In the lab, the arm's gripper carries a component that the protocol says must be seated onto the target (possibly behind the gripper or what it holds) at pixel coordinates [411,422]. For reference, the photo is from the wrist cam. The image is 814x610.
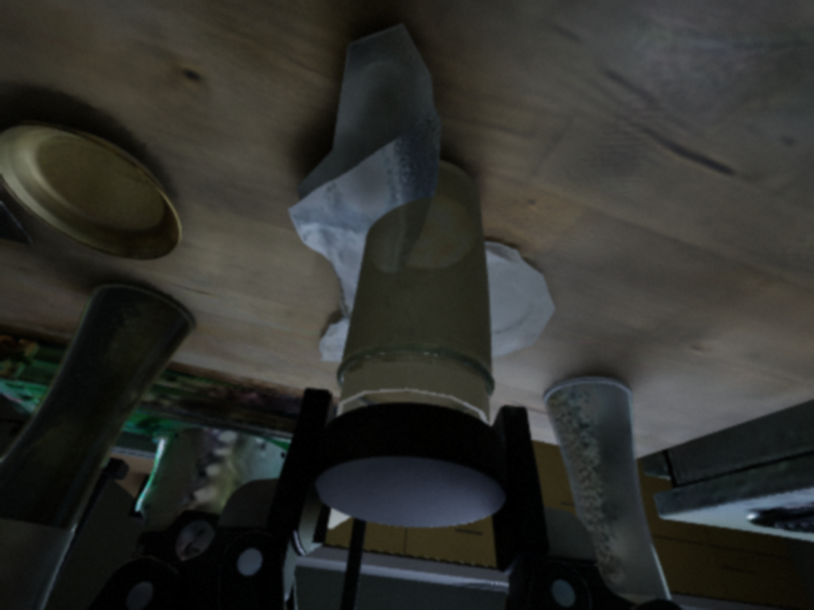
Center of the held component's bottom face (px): (411, 448)
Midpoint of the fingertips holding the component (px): (413, 405)
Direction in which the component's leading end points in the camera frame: [0.06, -0.70, 0.71]
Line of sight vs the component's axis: 64°
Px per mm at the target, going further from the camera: 1.3
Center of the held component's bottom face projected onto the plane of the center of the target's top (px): (413, 422)
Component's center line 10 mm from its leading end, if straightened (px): (408, 486)
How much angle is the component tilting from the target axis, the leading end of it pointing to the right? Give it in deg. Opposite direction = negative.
-1
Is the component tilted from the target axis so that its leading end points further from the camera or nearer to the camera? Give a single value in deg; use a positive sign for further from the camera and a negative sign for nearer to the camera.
8
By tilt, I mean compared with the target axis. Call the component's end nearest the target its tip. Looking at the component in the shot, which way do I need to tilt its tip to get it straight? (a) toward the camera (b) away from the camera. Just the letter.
a
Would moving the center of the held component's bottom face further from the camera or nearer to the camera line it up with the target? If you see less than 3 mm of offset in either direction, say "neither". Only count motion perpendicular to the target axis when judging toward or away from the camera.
neither
